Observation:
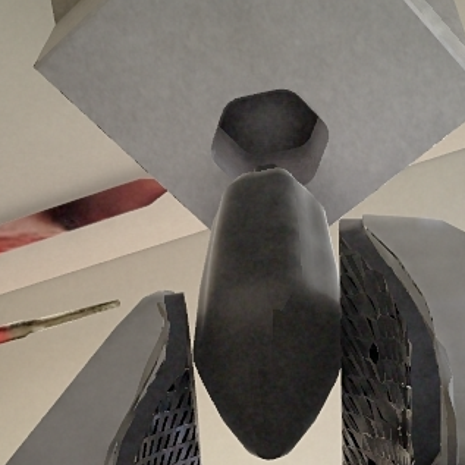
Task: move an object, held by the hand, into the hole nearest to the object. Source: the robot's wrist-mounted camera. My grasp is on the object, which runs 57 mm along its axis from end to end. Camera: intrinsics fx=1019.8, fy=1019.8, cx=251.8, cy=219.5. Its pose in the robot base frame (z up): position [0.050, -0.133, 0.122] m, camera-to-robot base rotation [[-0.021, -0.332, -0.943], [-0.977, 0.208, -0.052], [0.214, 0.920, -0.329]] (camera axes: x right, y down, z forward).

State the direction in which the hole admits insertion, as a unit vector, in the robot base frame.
[-0.66, -0.15, -0.74]

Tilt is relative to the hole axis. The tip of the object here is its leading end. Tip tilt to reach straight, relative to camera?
5° away from the camera.

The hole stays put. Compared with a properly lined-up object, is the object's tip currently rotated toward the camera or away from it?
The tip is rotated 5° toward the camera.

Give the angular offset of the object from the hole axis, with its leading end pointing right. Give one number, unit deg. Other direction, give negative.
0

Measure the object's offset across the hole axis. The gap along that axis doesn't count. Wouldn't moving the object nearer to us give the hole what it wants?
Yes

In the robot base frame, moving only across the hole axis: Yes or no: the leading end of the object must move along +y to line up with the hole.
No
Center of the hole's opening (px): [269, 143]
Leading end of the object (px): [268, 178]
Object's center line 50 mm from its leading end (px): [269, 405]
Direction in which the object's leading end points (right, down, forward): [0.01, -0.57, 0.83]
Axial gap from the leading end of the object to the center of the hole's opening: 7 mm
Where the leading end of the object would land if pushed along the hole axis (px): [267, 160]
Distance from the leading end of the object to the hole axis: 3 mm
